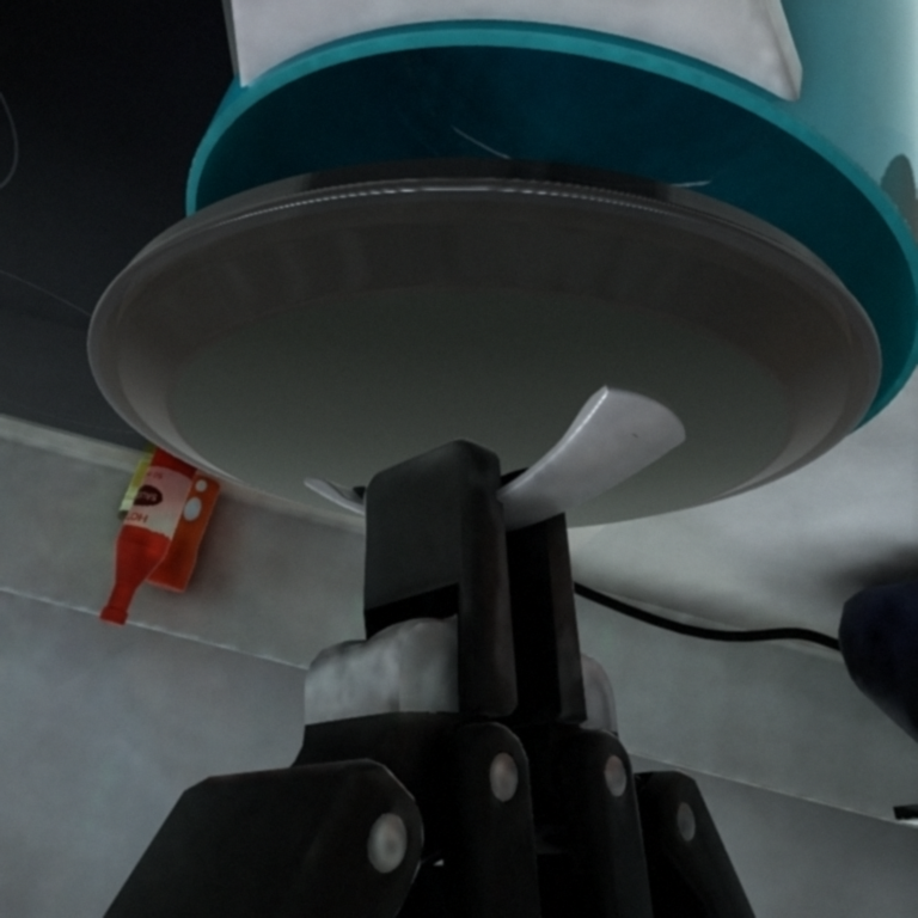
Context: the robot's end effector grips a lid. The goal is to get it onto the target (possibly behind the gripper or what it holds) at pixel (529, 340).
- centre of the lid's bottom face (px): [478, 400]
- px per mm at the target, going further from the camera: 3.2
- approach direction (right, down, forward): [0.23, -0.90, 0.37]
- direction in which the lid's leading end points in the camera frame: [0.04, -0.93, 0.35]
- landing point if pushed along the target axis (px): [495, 334]
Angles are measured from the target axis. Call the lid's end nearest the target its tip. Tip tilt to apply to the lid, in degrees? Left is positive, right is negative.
-11°
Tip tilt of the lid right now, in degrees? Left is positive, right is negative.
+11°
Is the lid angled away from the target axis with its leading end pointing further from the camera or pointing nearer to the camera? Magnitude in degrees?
nearer, 1°
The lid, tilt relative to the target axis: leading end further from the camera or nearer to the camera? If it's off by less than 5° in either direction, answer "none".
none
